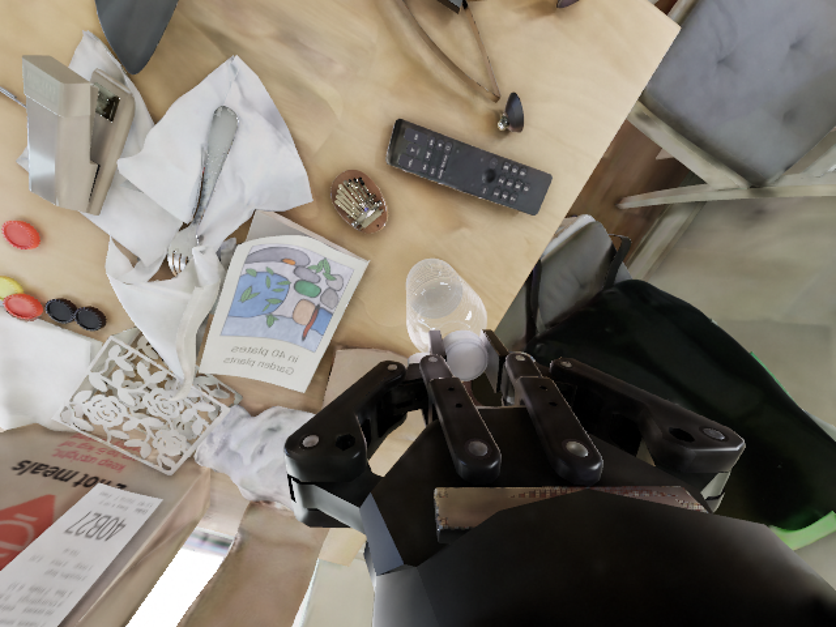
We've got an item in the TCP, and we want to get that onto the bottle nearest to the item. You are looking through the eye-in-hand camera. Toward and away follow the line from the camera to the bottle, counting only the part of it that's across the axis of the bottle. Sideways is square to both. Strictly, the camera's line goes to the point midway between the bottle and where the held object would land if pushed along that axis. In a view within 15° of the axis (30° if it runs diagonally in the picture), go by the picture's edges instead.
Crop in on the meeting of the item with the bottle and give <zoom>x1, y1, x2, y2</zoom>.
<zoom>400, 270, 540, 410</zoom>
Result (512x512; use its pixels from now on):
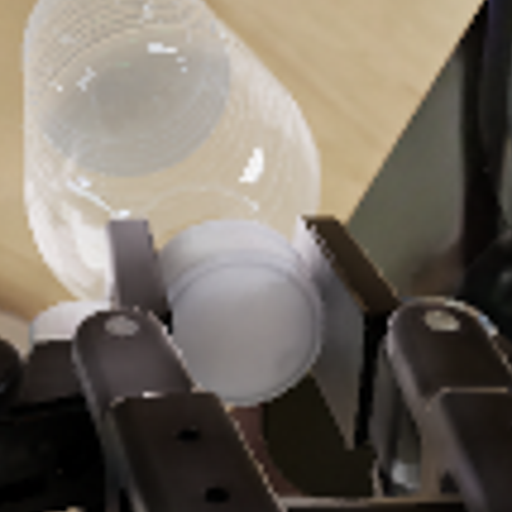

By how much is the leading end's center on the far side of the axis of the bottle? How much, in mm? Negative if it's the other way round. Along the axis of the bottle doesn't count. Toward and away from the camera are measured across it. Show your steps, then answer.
Leading end at (225, 298), bottle at (198, 258)
Gap along the axis ≈ 14.2 mm
Pushed straight on, it lands at (209, 262)
Its miss has a component of 8.3 px away from the camera
Scale that way ≈ 5.12 px/mm
Offset = 8.3 / 5.12 = 1.6 mm
Answer: 1.6

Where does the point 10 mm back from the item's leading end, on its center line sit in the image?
(236, 327)

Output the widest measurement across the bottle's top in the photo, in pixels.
156 px

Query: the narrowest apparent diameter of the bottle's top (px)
141 px

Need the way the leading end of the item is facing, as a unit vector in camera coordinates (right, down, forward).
[-0.02, -0.31, 0.95]

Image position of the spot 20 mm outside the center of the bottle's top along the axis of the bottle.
(219, 310)

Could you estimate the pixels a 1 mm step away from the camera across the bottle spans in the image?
5.1
